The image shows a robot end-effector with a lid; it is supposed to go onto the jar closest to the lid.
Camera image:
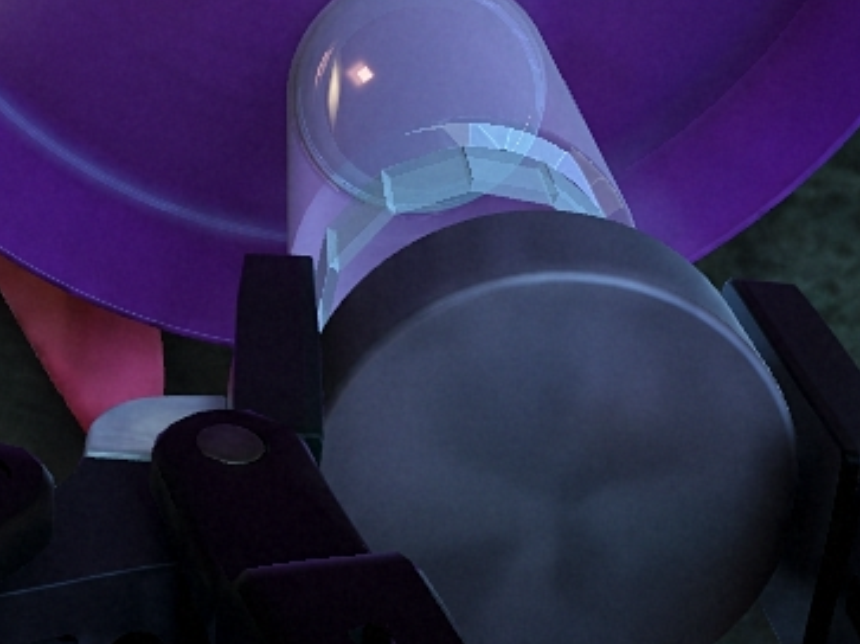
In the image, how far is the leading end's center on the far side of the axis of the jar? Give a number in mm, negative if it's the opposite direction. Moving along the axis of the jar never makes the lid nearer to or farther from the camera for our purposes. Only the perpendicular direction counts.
-6

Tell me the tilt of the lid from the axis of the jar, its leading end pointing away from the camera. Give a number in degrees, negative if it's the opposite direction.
1

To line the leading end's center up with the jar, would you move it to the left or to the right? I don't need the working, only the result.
Left

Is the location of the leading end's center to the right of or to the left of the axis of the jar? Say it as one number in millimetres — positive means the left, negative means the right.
-3

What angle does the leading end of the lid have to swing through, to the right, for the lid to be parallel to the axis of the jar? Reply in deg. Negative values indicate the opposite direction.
1

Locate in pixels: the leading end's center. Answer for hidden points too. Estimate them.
[524, 423]

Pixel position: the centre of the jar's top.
[476, 333]

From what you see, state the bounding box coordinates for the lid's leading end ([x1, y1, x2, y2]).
[295, 208, 755, 616]

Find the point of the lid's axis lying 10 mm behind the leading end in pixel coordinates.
[540, 475]

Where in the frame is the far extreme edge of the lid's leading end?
[570, 610]

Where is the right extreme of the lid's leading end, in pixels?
[752, 367]

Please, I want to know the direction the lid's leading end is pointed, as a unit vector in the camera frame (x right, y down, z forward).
[0.01, -0.38, 0.92]

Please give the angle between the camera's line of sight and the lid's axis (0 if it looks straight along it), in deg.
29

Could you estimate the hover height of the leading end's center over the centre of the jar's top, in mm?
33

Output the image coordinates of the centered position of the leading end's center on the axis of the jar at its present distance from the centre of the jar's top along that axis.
[512, 484]

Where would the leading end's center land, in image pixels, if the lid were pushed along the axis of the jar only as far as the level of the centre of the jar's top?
[485, 279]

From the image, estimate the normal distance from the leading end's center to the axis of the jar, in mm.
7
